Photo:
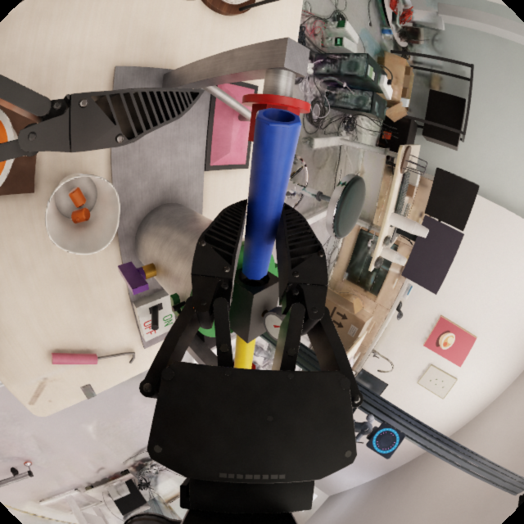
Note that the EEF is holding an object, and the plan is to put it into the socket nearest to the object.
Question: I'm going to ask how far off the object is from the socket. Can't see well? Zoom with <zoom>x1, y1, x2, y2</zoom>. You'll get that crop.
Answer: <zoom>160, 200, 310, 350</zoom>
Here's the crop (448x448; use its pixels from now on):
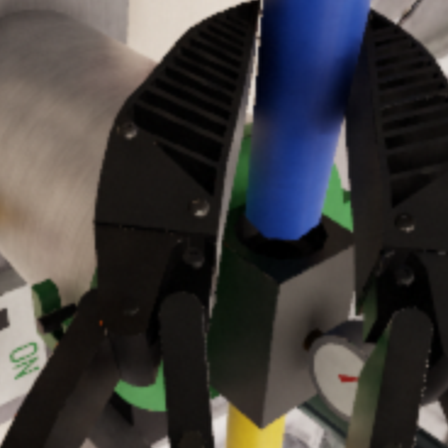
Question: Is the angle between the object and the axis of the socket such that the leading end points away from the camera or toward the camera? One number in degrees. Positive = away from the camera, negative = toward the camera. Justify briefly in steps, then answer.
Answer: If it were straight, the object would be seen about 58° from end-on
It's seen about 32° from end-on
Its tail end leans 58 - 32 = 26° toward the camera, so its leading end points away from the camera
Final answer: +26
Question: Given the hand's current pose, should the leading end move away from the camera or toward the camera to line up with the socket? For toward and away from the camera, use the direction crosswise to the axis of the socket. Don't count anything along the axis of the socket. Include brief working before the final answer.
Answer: Leading end at (282, 209), socket at (280, 231)
Gap along the axis ≈ 11.0 mm
Pushed straight in, it lands at (278, 239)
Its miss has a component of 8.1 px toward the camera
Scale that way ≈ 1.82 px/mm
Offset = 8.1 / 1.82 = 4.5 mm
Final answer: Away
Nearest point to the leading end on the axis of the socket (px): (284, 201)
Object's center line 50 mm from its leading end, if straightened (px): (303, 52)
